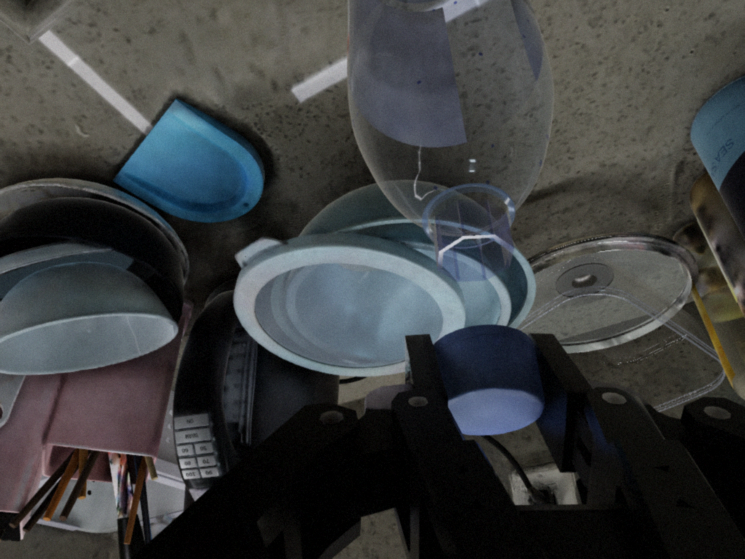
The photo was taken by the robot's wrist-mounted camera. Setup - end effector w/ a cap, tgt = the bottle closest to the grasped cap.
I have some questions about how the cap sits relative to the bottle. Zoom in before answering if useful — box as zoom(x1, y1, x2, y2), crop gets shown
zoom(320, 180, 580, 440)
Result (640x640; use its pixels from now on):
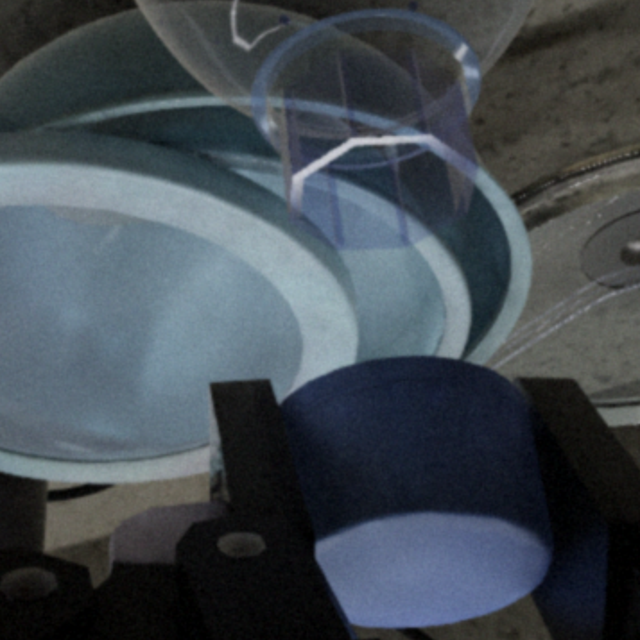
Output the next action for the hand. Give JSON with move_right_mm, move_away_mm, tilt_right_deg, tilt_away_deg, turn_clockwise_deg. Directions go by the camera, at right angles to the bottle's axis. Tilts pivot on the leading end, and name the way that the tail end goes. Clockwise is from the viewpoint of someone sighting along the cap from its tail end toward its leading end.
{"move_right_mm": 2.6, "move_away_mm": -3.6, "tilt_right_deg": 1, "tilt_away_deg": 3, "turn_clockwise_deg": 0}
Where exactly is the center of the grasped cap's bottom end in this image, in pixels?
(396, 428)
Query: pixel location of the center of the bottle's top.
(381, 195)
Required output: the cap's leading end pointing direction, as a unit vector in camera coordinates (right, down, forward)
[0.00, -0.78, 0.63]
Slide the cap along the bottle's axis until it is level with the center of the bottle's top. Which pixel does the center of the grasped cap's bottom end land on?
(363, 215)
